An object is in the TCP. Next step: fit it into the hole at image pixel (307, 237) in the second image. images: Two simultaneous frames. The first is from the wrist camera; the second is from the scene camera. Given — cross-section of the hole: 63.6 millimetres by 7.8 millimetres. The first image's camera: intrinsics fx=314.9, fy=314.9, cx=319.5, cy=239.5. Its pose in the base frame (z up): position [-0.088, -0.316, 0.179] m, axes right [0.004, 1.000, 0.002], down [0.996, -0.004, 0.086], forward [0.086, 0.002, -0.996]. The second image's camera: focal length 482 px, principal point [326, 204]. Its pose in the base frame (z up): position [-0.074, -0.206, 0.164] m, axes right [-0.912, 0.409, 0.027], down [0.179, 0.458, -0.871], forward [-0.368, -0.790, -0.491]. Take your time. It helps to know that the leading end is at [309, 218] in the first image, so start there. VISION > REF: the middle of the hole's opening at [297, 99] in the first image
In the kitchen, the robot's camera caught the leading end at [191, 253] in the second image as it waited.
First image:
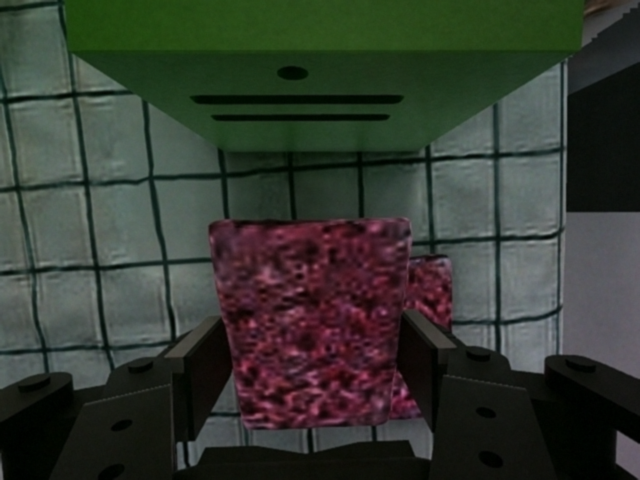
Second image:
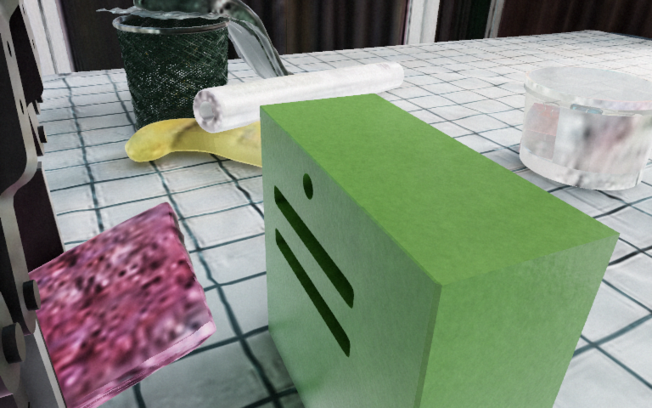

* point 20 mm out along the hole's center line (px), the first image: [298, 167]
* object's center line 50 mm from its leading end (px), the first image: [313, 346]
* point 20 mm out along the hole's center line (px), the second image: [244, 251]
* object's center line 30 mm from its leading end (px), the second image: [87, 310]
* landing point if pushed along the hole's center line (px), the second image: [311, 227]
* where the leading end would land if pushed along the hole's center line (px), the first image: [308, 92]
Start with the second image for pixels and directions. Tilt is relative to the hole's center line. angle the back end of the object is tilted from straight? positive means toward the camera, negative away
-12°
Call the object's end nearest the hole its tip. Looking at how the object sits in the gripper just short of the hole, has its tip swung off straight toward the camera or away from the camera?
Its tip has swung 12° toward the camera.
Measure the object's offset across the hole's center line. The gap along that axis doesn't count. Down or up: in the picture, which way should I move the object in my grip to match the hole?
down
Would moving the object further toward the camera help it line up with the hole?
No
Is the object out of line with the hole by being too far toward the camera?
Yes
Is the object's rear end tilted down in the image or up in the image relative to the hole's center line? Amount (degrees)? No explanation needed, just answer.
down, 17°
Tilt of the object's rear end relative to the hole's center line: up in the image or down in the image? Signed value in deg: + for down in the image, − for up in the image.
+17
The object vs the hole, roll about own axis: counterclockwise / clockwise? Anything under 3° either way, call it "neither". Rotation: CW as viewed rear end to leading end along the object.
neither
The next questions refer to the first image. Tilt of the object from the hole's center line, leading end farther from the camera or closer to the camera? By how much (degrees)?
closer, 21°
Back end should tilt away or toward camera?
toward
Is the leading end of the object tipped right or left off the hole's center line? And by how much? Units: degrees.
left, 2°
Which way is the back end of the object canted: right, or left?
It's canted right.
